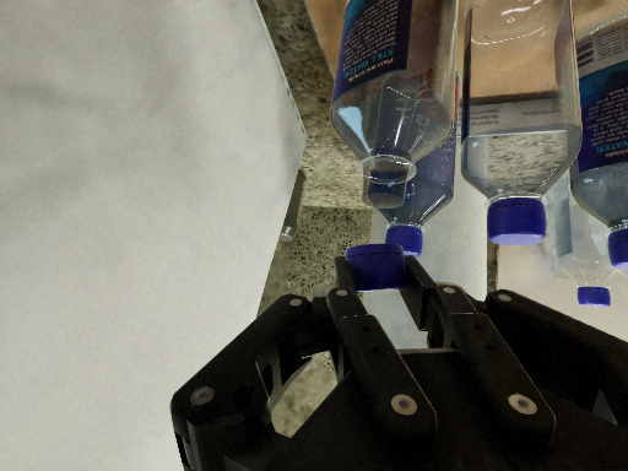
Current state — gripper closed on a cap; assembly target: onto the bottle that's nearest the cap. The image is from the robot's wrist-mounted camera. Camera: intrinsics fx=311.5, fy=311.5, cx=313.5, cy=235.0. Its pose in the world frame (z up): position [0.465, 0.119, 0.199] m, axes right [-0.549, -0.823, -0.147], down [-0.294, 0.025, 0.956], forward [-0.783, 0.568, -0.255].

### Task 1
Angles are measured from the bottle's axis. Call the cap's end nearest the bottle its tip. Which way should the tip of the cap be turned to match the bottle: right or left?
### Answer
Right
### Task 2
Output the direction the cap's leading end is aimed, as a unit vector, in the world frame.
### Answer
[0.16, 0.12, -0.98]
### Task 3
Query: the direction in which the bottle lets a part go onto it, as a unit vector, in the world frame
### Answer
[0.00, 0.00, -1.00]
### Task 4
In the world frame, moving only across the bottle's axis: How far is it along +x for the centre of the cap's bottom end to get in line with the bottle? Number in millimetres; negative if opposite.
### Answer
-4.4
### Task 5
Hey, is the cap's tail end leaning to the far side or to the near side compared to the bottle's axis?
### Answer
Far side
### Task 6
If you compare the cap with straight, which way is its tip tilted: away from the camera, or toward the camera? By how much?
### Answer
Toward the camera, 6 degrees
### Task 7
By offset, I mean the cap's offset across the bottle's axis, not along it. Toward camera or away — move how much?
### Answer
3.7 mm away from the camera.
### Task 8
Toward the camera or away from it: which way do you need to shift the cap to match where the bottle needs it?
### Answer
Away
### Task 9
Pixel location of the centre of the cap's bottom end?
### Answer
(373,248)
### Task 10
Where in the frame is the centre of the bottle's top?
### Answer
(382,201)
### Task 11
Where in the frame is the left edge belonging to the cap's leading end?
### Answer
(345,249)
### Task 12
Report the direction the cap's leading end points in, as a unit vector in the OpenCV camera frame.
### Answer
[-0.04, -0.98, 0.19]
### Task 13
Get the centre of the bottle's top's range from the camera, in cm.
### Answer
17.7 cm
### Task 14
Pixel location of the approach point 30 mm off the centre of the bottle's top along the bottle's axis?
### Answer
(377,253)
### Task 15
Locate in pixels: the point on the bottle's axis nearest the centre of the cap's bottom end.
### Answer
(378,250)
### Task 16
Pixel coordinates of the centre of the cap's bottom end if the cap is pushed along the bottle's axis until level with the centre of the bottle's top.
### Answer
(378,198)
